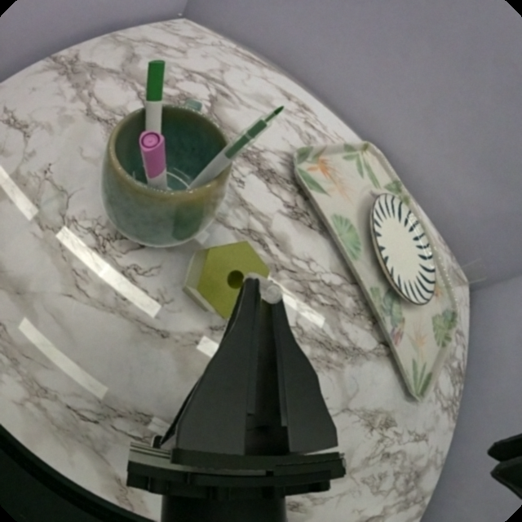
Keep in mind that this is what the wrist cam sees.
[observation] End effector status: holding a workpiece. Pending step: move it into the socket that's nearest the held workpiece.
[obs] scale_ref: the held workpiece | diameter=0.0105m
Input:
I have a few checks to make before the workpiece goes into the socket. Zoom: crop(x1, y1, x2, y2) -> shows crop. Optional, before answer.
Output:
crop(170, 210, 310, 350)
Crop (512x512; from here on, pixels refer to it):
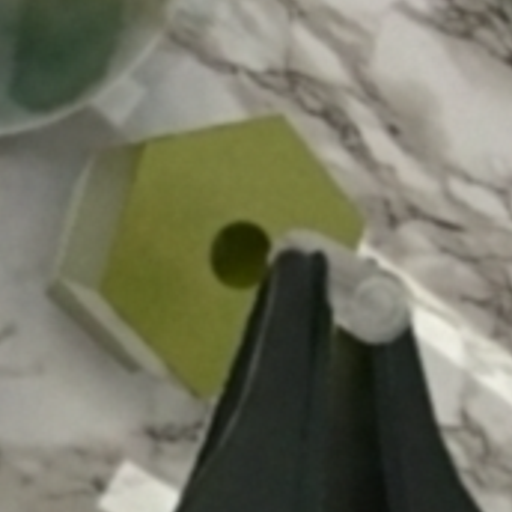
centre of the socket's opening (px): (242, 255)
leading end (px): (299, 260)
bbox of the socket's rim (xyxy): [209, 220, 273, 290]
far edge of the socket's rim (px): (273, 260)
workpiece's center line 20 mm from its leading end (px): (333, 280)
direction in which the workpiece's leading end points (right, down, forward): [-0.27, -0.06, 0.96]
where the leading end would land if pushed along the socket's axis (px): (219, 248)
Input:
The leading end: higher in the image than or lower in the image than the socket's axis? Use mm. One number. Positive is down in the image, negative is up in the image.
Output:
-0.6
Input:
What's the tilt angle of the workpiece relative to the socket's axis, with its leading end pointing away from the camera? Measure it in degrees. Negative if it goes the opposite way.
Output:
13
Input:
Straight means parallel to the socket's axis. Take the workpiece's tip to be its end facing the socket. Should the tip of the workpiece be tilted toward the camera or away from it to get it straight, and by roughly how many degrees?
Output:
Toward the camera, 13°
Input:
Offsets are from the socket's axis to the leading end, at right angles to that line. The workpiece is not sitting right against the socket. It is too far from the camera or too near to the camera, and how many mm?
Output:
Too near to the camera, by 4.9 mm.
